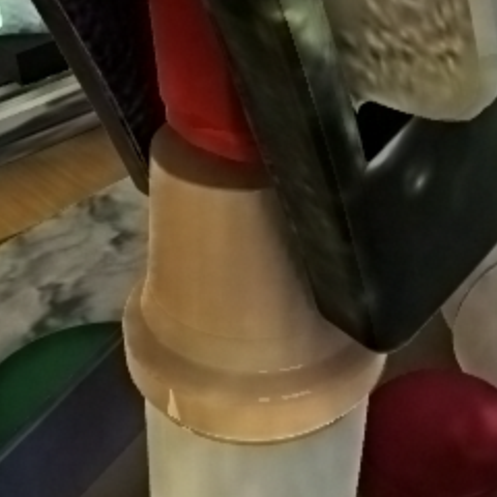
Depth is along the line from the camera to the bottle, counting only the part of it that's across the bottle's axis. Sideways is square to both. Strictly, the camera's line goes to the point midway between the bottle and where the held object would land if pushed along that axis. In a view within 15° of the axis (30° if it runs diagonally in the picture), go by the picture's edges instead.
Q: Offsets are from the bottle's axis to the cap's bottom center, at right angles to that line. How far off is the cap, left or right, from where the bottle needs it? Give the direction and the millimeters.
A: 4.4 mm right
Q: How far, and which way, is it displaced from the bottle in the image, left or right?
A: 4.4 mm right
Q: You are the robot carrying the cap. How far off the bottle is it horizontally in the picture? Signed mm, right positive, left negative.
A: +4.4 mm
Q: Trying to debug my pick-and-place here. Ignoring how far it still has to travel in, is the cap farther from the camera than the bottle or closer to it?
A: Farther
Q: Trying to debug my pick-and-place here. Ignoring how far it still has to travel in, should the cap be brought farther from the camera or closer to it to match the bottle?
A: Closer
